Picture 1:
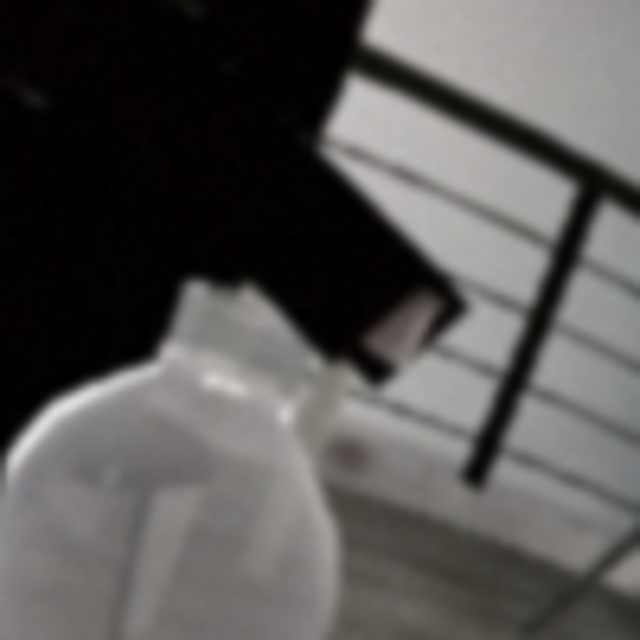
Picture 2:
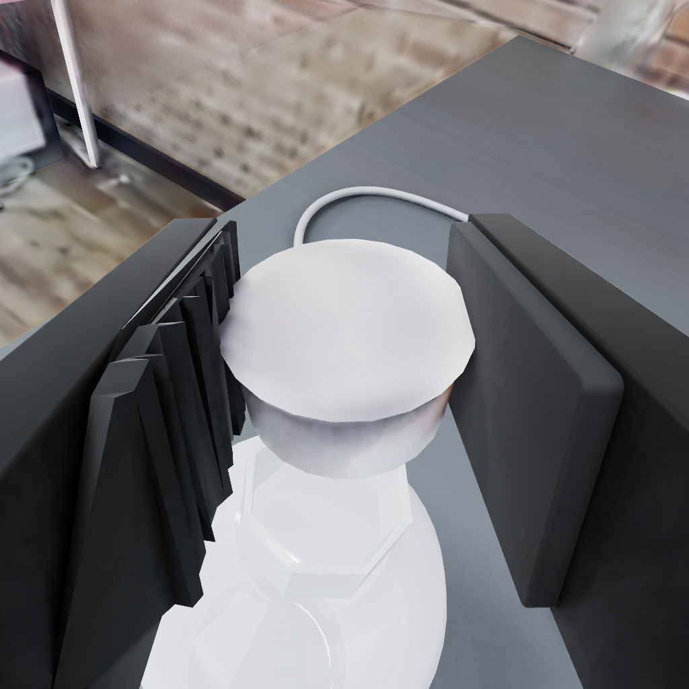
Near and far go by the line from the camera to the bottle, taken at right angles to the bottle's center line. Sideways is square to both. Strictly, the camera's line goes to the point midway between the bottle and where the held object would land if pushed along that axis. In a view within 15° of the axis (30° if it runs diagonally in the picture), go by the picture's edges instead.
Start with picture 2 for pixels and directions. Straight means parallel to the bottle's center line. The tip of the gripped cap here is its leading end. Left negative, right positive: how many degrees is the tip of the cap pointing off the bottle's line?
10°
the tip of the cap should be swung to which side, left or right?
left
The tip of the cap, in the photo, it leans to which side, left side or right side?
right
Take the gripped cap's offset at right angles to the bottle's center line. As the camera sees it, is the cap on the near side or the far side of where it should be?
the far side
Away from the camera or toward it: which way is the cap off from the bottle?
away
